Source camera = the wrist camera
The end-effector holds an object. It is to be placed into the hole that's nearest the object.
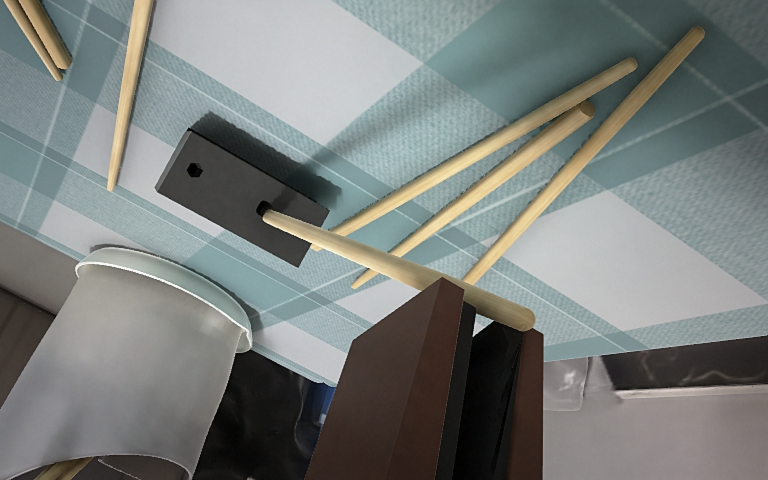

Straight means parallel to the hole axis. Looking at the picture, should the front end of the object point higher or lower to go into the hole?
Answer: higher

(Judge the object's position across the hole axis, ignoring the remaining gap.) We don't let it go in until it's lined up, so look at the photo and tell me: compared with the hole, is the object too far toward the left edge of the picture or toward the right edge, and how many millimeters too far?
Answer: Toward the right edge, 1 mm

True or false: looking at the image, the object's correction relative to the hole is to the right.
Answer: False

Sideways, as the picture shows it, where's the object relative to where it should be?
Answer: Too far right

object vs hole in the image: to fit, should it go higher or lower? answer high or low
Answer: high

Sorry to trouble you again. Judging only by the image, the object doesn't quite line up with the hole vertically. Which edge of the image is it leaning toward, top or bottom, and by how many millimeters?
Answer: Bottom, 3 mm

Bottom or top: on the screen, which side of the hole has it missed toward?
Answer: bottom
